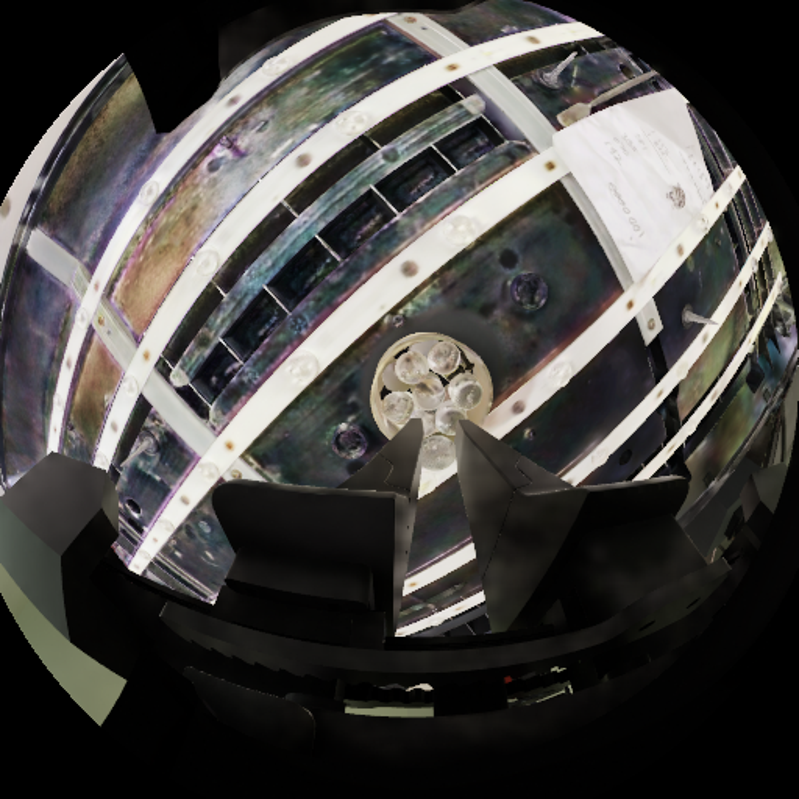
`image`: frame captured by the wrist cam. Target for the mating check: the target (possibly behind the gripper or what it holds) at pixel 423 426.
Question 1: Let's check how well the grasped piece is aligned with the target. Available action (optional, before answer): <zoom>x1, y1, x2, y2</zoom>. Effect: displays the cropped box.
<zoom>350, 340, 510, 500</zoom>
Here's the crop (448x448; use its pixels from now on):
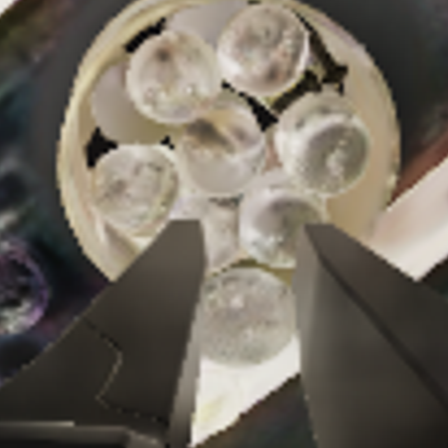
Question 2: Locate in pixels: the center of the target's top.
(204, 242)
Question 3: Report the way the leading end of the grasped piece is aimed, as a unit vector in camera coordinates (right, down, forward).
[0.02, -0.41, 0.91]
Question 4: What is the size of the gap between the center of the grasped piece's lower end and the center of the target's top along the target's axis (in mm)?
31.3 mm
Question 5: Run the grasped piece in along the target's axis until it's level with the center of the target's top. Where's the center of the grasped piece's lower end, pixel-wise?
(212, 221)
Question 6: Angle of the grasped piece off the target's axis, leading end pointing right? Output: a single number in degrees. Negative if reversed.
5
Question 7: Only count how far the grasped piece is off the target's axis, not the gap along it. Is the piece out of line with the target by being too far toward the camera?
Yes
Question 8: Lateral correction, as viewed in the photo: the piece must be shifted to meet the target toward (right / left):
Left
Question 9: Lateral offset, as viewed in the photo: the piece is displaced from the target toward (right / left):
Right
